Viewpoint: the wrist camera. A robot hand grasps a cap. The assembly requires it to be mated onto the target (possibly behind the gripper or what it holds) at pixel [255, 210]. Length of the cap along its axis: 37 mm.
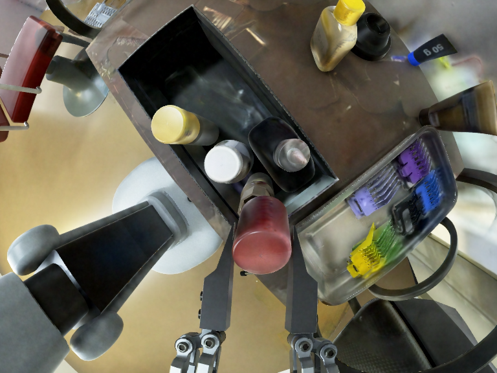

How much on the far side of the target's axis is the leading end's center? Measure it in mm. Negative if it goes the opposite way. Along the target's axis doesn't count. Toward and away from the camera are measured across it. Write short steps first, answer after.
Leading end at (263, 217), target at (255, 210)
Gap along the axis ≈ 21.1 mm
Pushed straight on, it lands at (263, 208)
Its miss has a component of 3.0 px to the near side
Scale that way ≈ 1.29 px/mm
Offset = 3.0 / 1.29 = 2.3 mm
Answer: -2.3
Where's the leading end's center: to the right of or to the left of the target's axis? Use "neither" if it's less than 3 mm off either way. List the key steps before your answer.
Leading end at (263, 217), target at (255, 210)
Gap along the axis ≈ 21.1 mm
Pushed straight on, it lands at (263, 208)
Its miss has a component of 8.6 px right
Scale that way ≈ 1.34 px/mm
Offset = 8.6 / 1.34 = 6.4 mm
Answer: right
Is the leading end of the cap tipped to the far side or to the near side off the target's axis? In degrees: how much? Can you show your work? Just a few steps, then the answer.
Leading end at (263, 217)
30 mm back along its center line: (263, 246)
If it were straight, that would be at (263, 234)
The difference has a component of 12.4 px to the far side
At about 1.73 px/mm, that's 12.4 / 1.73 = 7.2 mm
Its tail end leans asin(7.2 / 30) = 14° that way, so its leading end points to the near side
Answer: near side, 14 deg
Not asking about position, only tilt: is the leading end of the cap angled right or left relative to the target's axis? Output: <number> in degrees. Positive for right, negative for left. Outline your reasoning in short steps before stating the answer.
Leading end at (263, 217)
30 mm back along its center line: (263, 246)
If it were straight, that would be at (263, 234)
The difference has a component of 1.4 px right
At about 1.91 px/mm, that's 1.4 / 1.91 = 0.7 mm
Its tail end leans asin(0.7 / 30) = 1° that way, so its leading end points left
Answer: -1
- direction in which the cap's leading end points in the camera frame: [0.06, -0.41, 0.91]
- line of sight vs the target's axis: 17 deg
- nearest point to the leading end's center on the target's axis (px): (253, 219)
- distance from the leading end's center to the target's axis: 6.8 mm
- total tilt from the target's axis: 14 deg
